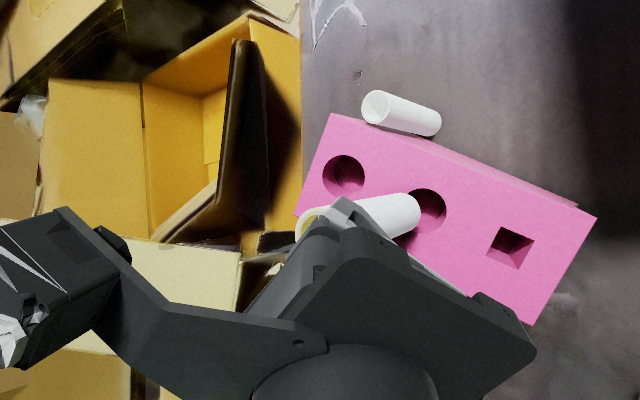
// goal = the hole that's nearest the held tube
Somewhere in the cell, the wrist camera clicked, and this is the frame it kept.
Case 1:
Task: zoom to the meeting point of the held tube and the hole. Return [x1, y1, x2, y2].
[340, 140, 510, 310]
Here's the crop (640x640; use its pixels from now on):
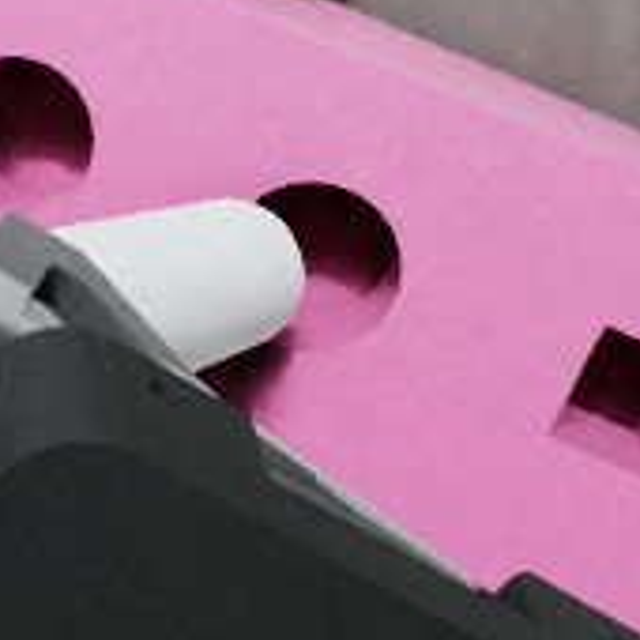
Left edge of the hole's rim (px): [223, 262]
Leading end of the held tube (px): [230, 273]
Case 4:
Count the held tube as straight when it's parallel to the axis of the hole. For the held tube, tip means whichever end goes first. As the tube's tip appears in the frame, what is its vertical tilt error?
Tip tilted down
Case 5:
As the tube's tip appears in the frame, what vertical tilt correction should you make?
Tip tilted up
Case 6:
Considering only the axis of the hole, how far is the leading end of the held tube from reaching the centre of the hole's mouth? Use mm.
Hard to tell when looking along the axis: roughly 0 to 23 mm. A look from the side would settle it.
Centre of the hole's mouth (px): [310, 267]
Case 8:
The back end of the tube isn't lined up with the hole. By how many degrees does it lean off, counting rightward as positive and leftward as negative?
-16°
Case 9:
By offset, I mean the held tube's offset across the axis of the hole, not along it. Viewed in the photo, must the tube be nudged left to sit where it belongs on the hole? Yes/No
No
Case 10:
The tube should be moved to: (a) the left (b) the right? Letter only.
b
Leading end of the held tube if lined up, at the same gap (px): [309, 278]
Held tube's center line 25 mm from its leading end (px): [179, 288]
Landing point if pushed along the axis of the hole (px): [234, 262]
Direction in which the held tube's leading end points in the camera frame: [0.54, -0.08, 0.84]
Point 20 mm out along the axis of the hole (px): [307, 287]
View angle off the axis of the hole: 11°
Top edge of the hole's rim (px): [314, 181]
